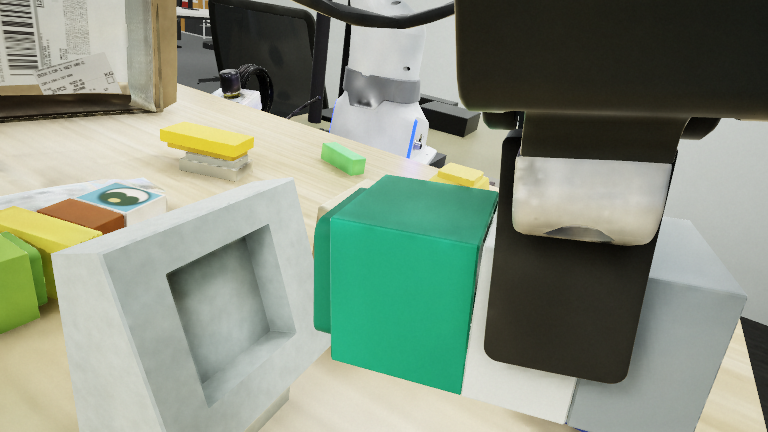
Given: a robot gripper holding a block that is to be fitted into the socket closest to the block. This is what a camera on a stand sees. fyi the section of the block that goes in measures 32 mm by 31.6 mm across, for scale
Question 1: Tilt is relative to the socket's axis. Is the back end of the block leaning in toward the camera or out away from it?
away
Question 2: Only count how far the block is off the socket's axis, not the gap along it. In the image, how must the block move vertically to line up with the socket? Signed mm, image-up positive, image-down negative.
-13.5 mm
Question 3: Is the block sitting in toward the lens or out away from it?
in
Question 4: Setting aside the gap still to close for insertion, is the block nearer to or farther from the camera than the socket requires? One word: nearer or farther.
nearer
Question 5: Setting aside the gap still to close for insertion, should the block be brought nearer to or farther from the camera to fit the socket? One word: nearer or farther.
farther
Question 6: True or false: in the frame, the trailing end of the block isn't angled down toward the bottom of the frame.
False
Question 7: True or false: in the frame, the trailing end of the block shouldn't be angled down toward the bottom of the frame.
True
